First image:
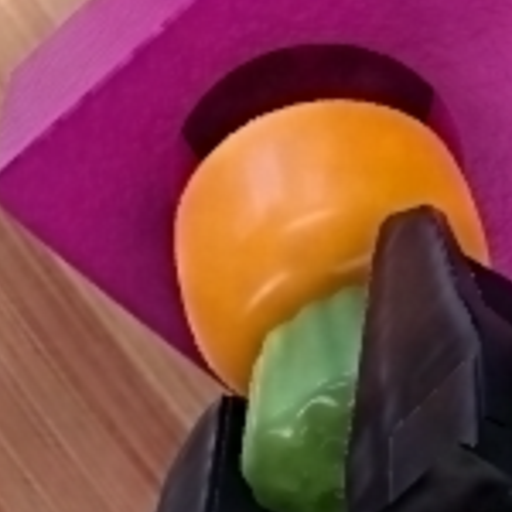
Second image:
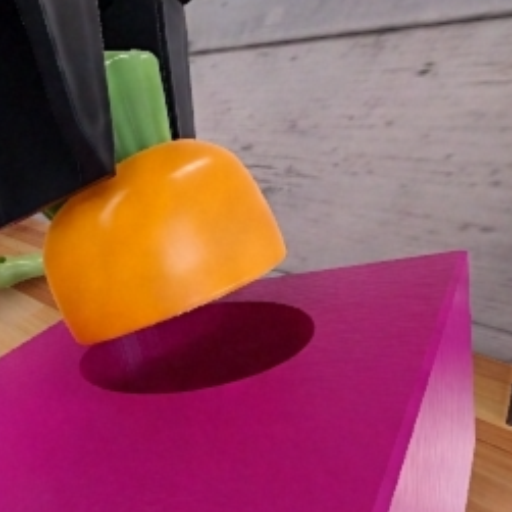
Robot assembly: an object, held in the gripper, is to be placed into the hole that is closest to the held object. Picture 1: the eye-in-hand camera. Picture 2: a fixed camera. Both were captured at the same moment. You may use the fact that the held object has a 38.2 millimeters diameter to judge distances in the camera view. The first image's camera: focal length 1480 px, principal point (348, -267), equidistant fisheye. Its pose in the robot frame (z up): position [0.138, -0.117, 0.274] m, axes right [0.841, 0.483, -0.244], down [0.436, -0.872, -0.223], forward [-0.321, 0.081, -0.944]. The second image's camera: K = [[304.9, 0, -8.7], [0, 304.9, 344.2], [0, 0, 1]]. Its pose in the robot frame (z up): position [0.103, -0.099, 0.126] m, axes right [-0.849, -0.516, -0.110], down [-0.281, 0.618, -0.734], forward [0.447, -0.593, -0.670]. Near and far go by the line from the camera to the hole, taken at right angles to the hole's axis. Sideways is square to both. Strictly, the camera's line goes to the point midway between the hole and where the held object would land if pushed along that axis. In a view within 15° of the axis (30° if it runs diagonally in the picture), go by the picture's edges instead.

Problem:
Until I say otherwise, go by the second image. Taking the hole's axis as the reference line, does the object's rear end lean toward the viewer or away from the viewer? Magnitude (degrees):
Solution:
away, 11 degrees
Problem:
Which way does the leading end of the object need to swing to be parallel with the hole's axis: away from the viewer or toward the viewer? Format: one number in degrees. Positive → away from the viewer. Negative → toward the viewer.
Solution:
11
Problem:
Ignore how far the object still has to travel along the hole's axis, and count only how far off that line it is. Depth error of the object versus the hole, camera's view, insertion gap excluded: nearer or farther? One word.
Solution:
farther
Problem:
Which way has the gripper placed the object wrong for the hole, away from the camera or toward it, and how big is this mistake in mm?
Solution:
Away from the camera, 1 mm.
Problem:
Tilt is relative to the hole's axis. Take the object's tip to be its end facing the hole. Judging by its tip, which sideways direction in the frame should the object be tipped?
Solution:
Left
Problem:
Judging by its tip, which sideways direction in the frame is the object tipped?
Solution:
Right
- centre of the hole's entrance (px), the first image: (316, 176)
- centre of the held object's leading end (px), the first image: (317, 208)
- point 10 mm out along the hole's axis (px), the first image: (322, 213)
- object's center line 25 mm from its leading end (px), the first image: (356, 349)
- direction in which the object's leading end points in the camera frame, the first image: [-0.20, -0.42, 0.89]
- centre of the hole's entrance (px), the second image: (176, 340)
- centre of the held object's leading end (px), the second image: (167, 306)
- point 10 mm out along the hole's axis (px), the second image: (163, 294)
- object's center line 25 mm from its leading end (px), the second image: (111, 193)
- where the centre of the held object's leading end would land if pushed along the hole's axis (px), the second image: (177, 339)
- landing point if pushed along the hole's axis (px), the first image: (313, 180)
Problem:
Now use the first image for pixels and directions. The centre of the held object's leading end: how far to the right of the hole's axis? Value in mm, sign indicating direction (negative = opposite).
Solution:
-1
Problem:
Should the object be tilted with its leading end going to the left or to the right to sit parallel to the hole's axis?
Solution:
right
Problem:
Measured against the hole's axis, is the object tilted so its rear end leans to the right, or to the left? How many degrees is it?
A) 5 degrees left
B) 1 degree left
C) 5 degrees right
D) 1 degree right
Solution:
C
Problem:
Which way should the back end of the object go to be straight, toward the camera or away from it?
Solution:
Toward the camera, by 14°.
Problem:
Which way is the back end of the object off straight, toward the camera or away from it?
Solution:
Away from the camera, by 14°.
